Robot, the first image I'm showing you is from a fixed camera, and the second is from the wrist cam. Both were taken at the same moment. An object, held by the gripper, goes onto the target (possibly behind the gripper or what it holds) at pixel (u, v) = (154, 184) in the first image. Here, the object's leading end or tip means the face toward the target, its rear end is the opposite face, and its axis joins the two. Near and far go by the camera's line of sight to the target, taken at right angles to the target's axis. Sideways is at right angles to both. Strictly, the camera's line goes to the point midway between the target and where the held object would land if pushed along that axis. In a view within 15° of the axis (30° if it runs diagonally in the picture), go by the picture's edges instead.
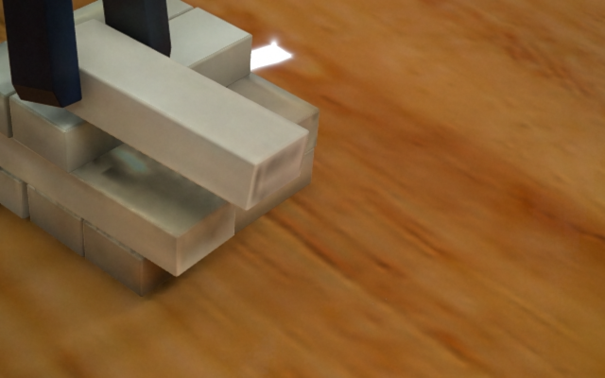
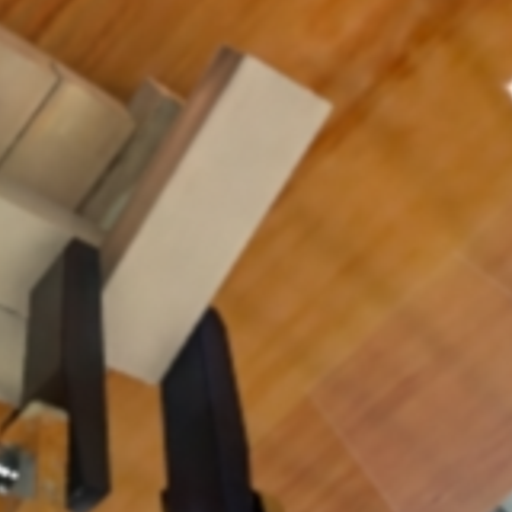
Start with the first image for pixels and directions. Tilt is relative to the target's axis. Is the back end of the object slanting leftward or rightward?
It slants rightward.
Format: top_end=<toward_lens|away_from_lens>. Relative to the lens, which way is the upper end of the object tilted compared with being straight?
top_end=away_from_lens
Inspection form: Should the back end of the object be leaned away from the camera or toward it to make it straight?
The back end should be leaned 3° toward the camera.
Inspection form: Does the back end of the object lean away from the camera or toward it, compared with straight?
The back end leans 3° away from the camera.
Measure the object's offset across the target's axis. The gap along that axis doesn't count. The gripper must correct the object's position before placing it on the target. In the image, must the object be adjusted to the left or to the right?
To the left
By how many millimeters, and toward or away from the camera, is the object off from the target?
0.7 mm away from the camera.
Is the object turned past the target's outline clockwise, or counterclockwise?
counterclockwise
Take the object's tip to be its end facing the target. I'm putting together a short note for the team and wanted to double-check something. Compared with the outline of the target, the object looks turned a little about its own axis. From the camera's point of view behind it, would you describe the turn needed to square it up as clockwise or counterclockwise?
Clockwise
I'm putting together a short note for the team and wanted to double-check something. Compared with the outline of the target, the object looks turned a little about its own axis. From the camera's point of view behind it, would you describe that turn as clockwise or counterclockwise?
Counterclockwise
